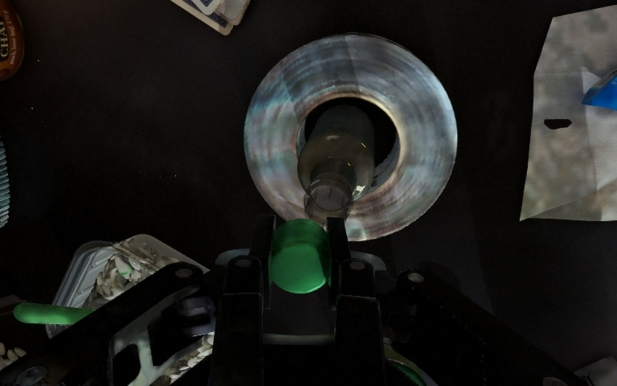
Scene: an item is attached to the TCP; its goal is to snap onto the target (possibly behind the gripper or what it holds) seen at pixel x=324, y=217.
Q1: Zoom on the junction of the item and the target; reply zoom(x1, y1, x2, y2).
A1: zoom(220, 170, 350, 300)
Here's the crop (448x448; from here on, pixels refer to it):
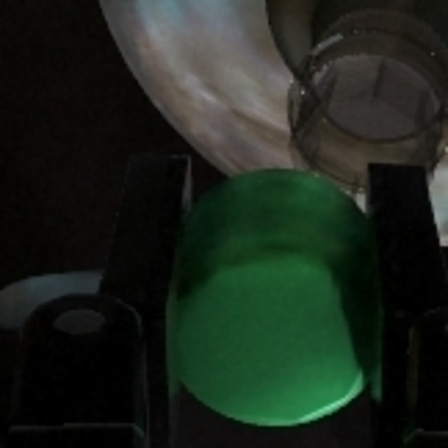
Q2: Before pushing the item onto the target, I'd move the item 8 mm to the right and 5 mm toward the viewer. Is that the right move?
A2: No. Swing the item's back end 9° to the left, pivoting on its leading end. Then make that move, and slide it straight on.
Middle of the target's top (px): (360, 163)
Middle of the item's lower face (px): (276, 255)
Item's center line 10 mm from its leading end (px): (275, 300)
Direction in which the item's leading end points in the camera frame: [-0.01, -0.42, 0.91]
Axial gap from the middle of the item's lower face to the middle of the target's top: 22 mm
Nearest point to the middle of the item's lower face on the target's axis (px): (342, 239)
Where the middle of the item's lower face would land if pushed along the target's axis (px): (300, 178)
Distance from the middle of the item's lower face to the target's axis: 9 mm
